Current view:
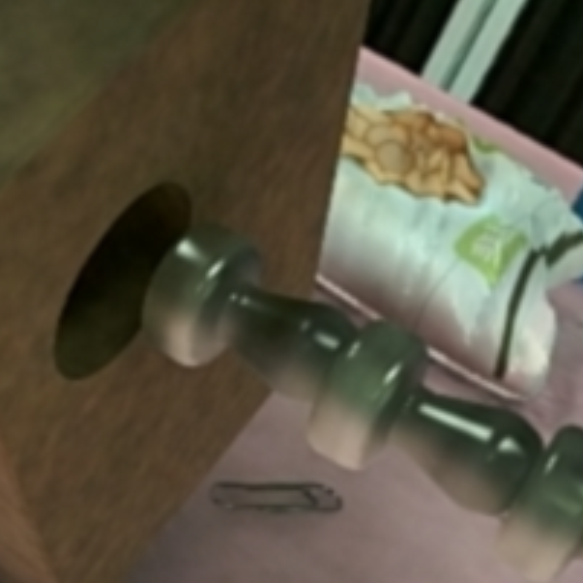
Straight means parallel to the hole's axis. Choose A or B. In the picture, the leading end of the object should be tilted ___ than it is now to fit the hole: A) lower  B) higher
B

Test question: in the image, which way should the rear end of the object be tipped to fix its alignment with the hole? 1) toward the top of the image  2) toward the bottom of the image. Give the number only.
2

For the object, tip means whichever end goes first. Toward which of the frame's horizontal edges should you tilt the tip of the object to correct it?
Toward the top edge

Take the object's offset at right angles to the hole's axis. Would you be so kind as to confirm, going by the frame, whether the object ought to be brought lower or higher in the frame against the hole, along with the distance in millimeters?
Lower, 2.4 mm

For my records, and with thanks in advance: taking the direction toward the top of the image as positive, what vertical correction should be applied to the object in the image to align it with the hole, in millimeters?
-2.4 mm

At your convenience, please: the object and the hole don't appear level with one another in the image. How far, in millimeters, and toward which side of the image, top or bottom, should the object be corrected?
Toward the bottom, 2.4 mm

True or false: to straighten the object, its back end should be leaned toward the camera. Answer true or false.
false

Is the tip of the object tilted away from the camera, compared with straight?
Yes

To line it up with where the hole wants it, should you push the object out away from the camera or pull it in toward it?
Pull in
